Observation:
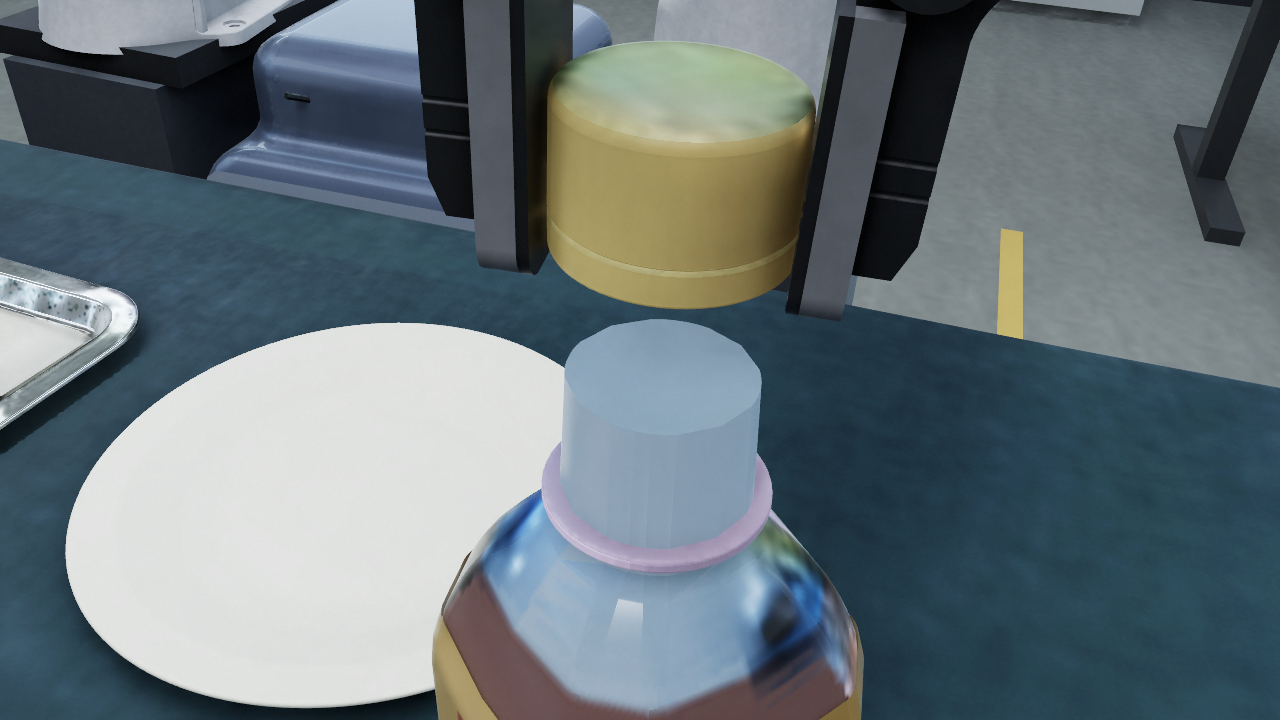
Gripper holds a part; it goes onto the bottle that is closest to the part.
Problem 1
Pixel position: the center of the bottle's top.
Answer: [663, 372]

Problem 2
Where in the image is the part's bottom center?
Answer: [672, 241]

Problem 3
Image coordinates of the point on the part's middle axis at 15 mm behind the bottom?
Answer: [680, 132]

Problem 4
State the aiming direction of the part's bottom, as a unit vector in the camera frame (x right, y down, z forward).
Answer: [-0.05, 0.81, 0.59]

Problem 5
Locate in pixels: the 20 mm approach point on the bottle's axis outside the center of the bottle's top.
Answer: [671, 244]

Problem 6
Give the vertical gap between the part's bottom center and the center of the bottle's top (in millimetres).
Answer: 19.2

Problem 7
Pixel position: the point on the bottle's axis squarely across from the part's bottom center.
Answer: [671, 249]

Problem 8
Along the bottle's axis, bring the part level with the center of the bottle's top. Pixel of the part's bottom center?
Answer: [664, 363]

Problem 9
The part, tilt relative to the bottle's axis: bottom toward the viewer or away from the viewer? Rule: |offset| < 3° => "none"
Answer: none

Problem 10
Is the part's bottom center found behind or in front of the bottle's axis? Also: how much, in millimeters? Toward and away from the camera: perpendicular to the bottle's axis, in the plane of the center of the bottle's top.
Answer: 2.1 mm behind

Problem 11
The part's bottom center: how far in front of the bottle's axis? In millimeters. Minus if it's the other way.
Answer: -2.1

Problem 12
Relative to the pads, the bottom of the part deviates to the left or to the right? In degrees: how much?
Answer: 1° right
